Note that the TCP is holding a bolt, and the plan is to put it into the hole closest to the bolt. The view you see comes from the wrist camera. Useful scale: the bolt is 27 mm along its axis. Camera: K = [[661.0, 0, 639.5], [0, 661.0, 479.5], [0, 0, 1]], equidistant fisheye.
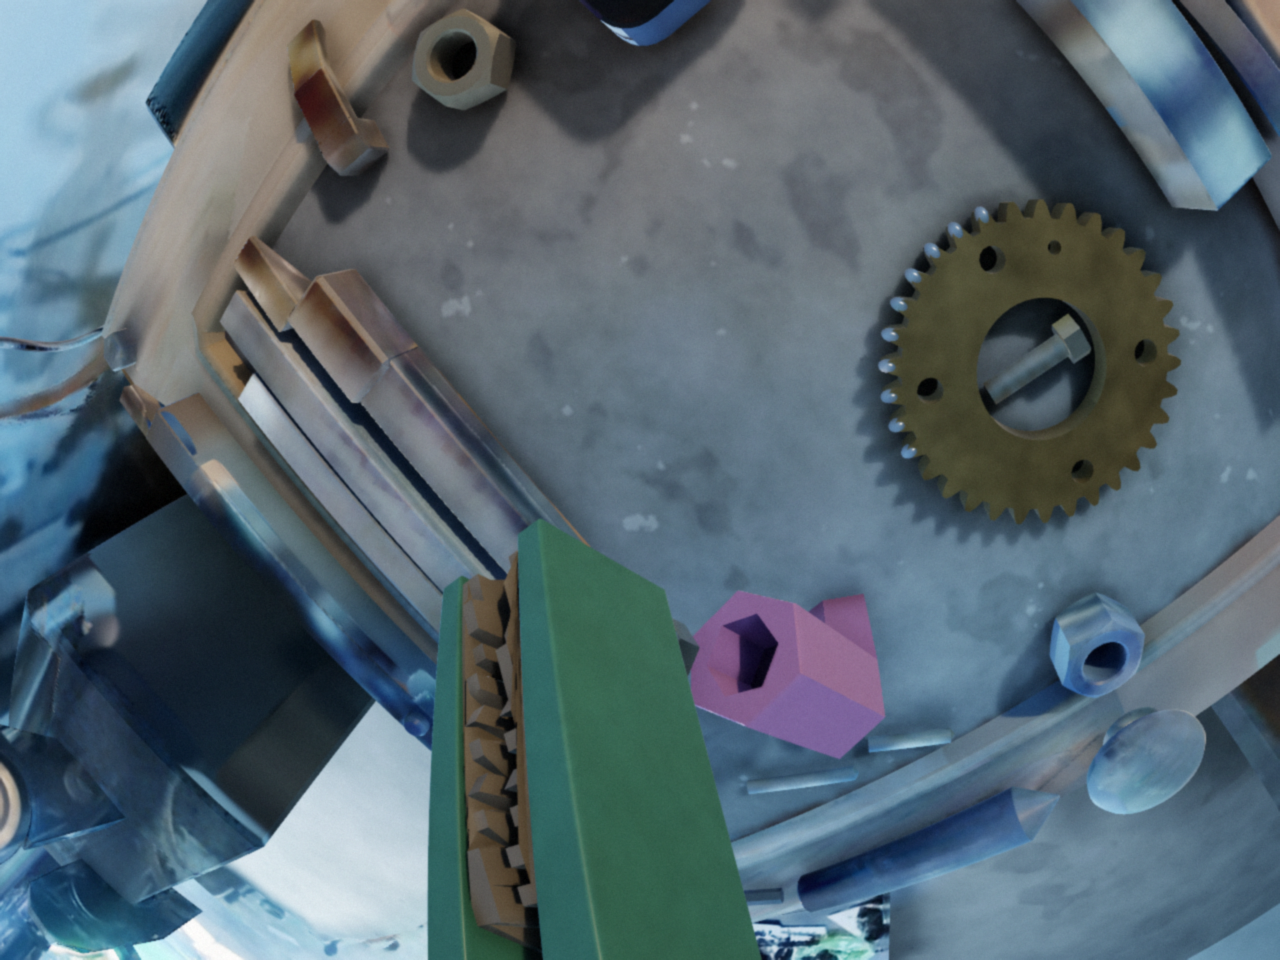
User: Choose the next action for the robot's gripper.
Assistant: Move the bolt 6 mm toward the top of the picture and 6 mm to the far side. Then push it straight in.
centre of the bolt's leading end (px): (671, 656)
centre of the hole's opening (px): (741, 654)
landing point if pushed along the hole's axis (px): (750, 691)
